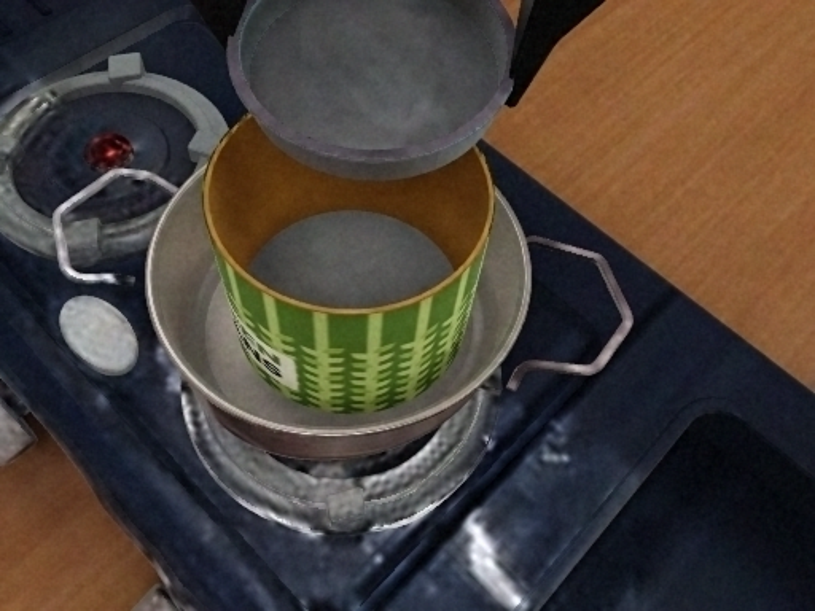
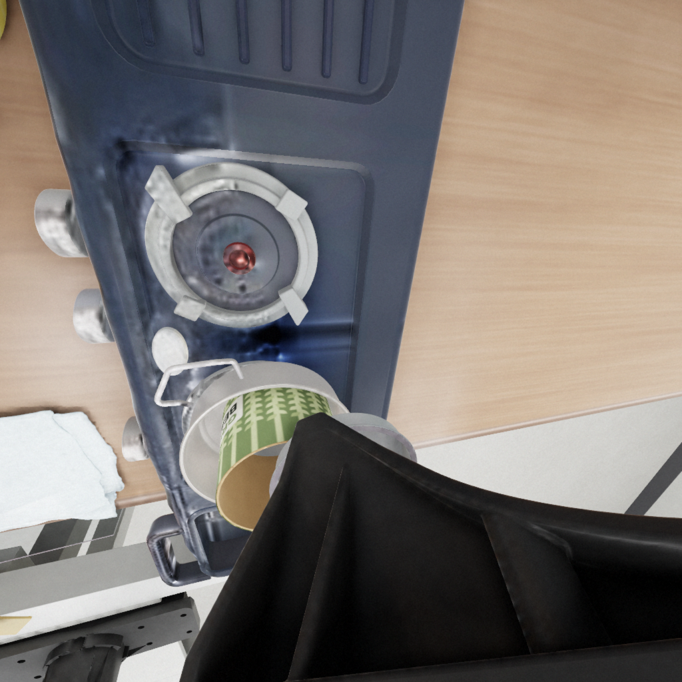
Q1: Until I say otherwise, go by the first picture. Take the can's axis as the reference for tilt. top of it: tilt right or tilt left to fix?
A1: right
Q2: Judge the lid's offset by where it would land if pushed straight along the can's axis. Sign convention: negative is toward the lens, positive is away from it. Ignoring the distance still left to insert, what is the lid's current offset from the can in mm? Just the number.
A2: 28.9
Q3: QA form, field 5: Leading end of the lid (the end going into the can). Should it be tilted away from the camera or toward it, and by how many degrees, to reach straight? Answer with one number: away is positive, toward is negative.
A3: -3°
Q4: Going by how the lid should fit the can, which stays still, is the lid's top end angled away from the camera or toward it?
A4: The top end is angled 3 degrees toward the camera.
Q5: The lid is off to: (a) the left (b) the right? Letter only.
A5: b
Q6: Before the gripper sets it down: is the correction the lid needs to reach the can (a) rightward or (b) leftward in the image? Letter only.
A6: b
